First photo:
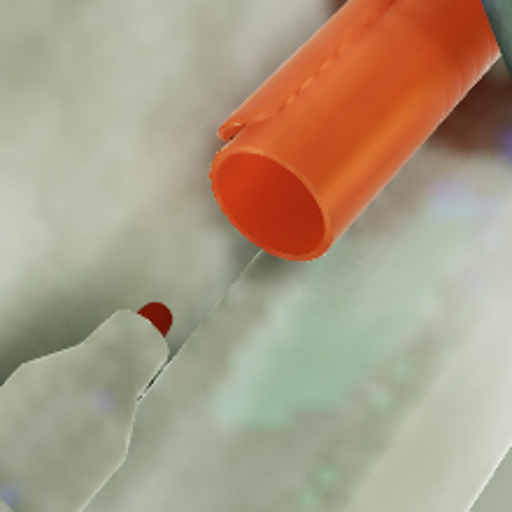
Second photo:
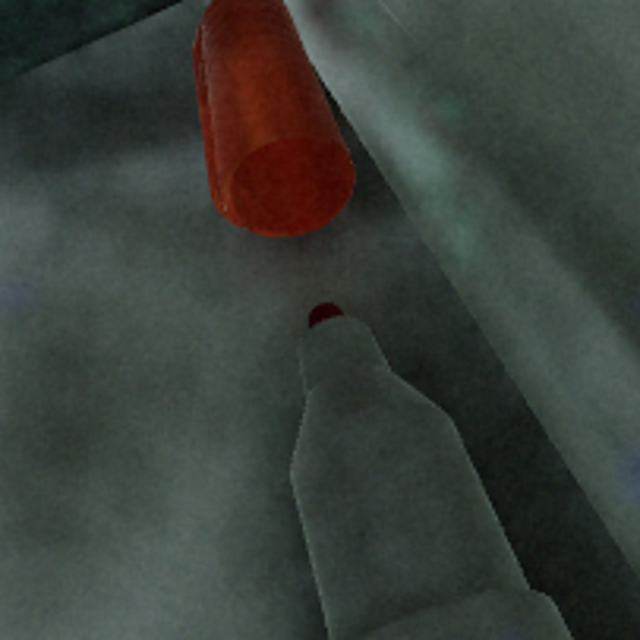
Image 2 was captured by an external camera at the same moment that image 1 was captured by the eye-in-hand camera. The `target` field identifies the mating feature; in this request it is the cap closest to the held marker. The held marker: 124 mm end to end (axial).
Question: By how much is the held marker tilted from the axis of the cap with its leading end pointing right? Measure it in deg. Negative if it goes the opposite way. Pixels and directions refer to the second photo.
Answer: -3

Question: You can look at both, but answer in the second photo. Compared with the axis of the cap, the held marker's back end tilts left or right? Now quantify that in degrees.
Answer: 3° right

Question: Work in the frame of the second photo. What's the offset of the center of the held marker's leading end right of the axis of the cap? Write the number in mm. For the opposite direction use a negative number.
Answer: 0

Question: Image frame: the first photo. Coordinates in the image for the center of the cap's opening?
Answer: (269, 204)

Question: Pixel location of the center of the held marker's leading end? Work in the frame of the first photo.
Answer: (164, 308)

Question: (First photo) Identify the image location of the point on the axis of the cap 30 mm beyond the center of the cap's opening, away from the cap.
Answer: (101, 378)

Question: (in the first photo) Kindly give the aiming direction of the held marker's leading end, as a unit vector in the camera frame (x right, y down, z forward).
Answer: [0.66, -0.61, 0.44]

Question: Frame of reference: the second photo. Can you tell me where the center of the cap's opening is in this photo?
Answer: (289, 187)

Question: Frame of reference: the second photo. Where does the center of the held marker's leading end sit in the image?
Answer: (322, 309)

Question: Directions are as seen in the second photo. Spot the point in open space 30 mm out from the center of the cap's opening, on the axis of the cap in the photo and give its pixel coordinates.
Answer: (347, 404)

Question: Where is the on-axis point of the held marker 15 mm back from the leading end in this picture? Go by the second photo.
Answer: (369, 444)

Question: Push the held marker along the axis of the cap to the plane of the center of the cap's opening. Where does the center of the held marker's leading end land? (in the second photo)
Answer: (290, 190)

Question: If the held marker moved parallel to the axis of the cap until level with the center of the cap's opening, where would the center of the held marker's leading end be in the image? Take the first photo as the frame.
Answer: (266, 203)

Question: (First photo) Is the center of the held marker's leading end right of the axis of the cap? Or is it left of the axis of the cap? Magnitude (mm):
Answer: 0 mm

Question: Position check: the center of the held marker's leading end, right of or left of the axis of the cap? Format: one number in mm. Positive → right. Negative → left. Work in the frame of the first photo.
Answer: 0

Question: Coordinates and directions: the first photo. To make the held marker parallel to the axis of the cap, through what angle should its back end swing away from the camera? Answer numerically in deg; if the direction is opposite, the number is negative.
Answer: -3

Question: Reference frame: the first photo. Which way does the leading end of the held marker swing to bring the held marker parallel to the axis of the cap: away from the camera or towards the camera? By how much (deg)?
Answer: 3° away
